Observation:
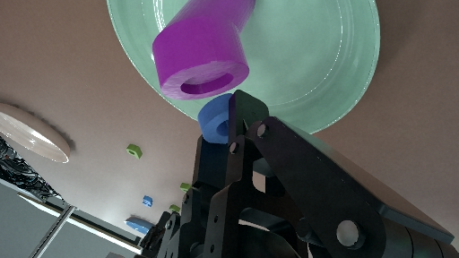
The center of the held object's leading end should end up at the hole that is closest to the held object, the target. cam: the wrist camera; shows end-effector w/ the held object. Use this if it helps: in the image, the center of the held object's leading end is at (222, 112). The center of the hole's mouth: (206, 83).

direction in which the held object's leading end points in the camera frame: [-0.32, -0.78, 0.54]
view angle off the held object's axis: 53.5°
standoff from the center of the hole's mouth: 19.5 mm
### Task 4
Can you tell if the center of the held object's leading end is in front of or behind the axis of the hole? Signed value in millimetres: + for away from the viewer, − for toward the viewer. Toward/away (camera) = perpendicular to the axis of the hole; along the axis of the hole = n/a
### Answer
1.7
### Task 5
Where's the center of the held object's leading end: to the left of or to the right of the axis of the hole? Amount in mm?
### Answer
right, 4.9 mm
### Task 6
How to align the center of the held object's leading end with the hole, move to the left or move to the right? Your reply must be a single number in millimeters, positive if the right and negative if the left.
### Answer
-4.9
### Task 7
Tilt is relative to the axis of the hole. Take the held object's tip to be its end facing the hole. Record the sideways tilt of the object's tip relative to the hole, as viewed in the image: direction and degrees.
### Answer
Left, 5.9°
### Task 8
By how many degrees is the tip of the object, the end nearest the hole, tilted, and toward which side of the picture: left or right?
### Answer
5.9° to the left
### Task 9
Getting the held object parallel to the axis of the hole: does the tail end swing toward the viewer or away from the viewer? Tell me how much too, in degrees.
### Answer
away, 22.6°
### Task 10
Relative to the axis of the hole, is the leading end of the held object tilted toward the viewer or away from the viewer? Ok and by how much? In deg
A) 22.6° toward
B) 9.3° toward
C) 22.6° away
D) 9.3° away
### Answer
C
